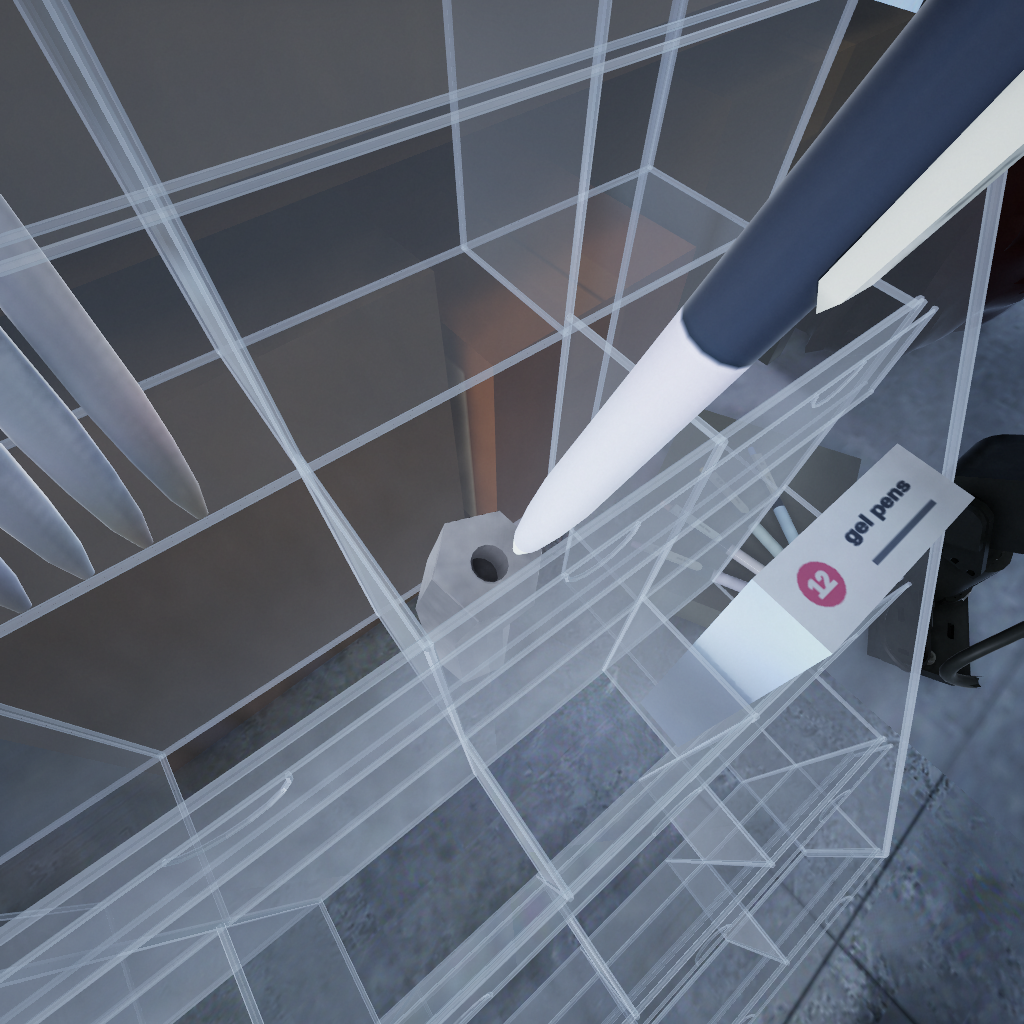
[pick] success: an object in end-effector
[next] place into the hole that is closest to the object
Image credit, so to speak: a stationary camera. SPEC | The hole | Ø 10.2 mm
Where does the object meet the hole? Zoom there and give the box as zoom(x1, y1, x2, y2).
zoom(440, 480, 580, 620)
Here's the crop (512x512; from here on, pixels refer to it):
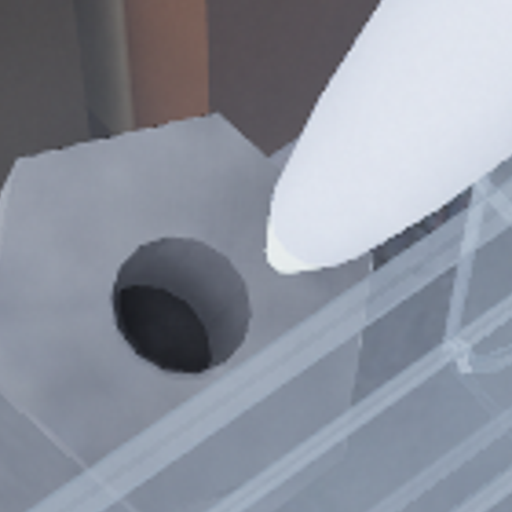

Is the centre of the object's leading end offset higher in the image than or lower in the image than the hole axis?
Lower

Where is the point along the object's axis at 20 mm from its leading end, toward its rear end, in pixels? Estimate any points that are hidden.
(402, 126)

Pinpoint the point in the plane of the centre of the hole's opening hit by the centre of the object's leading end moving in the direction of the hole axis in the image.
(214, 334)

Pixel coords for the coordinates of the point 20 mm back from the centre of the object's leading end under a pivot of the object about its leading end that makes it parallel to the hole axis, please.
(395, 129)

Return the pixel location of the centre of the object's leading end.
(285, 253)

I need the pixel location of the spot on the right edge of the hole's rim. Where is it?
(251, 310)

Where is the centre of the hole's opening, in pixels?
(182, 304)

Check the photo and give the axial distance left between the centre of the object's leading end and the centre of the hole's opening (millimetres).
17

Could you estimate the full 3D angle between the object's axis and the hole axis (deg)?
1
